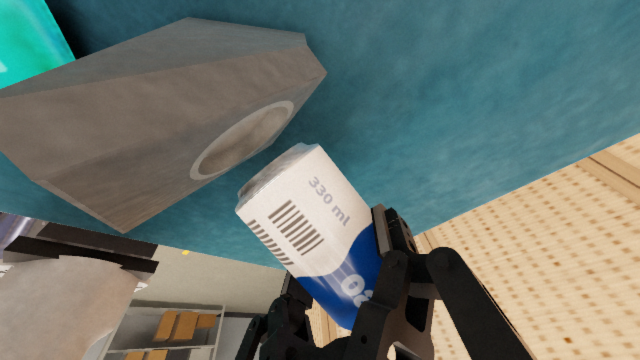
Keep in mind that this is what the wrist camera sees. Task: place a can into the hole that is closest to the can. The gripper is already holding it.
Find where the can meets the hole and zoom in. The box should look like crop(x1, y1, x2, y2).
crop(140, 10, 490, 360)
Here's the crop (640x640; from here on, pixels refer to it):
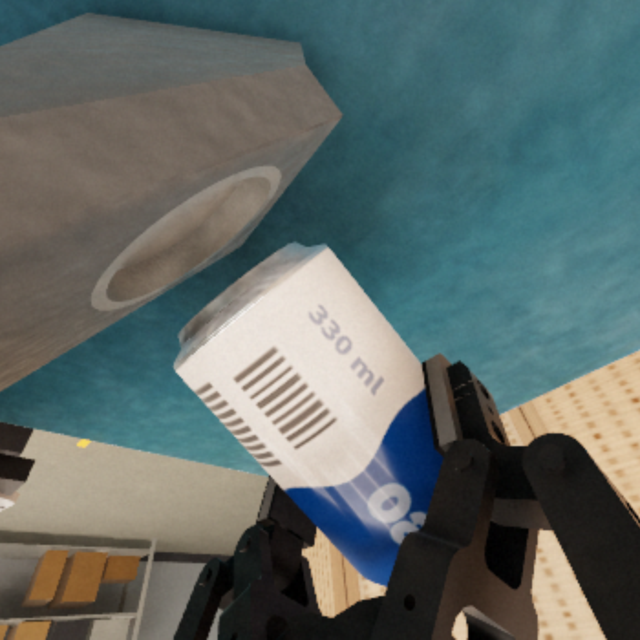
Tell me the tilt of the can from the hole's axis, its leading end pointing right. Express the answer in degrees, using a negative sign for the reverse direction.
0
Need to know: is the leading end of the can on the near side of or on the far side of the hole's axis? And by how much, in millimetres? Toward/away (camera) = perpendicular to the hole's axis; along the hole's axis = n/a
Unclear from this view: somewhere between 13.0 mm to the near side and 3.0 mm to the near side. A closer look or another angle would help.
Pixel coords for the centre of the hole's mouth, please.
(196, 241)
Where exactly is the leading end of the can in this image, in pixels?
(239, 287)
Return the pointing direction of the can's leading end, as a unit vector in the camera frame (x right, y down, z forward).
[-0.63, -0.77, -0.12]
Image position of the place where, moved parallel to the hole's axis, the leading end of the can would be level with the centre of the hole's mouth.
(196, 237)
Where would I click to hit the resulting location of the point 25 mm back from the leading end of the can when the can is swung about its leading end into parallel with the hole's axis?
(285, 343)
